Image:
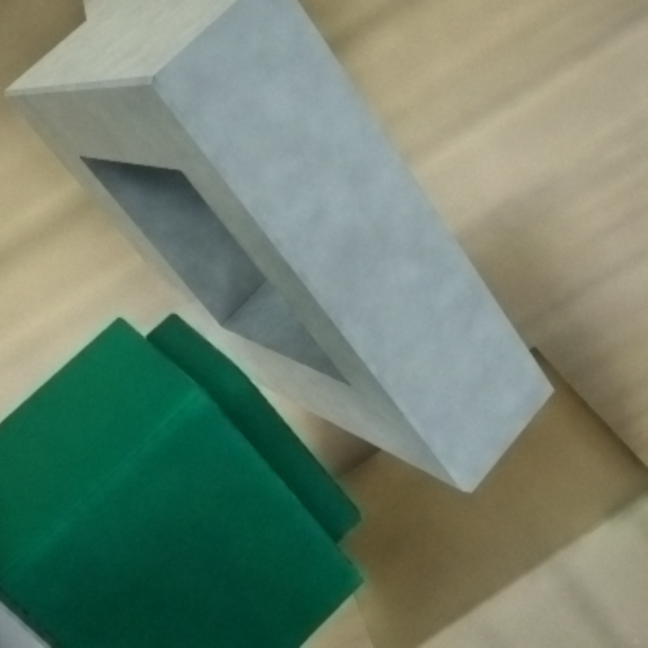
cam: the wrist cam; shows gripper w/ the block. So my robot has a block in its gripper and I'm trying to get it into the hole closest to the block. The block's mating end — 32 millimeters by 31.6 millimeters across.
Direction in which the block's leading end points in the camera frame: [0.74, -0.65, 0.16]
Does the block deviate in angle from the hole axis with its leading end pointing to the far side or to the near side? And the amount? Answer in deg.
Near side, 6°
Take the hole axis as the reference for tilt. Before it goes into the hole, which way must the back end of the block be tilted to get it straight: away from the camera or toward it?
The back end must be tilted 6° toward the camera.
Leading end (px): (263, 409)
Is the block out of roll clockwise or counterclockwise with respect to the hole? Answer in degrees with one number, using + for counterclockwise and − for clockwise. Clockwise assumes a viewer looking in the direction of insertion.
2
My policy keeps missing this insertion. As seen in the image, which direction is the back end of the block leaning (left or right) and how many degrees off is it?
Left, 4 degrees
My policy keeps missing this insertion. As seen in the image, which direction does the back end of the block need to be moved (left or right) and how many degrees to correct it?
Right, 4 degrees
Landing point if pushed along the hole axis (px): (313, 355)
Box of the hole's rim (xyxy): [78, 156, 351, 386]
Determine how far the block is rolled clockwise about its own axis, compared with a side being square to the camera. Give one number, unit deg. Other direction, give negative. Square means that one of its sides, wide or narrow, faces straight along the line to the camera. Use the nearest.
30
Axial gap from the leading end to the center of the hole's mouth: 9.3 mm
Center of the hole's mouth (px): (205, 263)
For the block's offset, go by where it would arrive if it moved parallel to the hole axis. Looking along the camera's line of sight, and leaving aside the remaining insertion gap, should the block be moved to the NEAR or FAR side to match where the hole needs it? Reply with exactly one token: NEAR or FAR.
FAR
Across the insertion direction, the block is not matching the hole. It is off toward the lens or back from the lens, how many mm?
Toward the lens, 5.0 mm.
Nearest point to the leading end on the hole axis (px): (156, 312)
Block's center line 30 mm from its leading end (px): (76, 583)
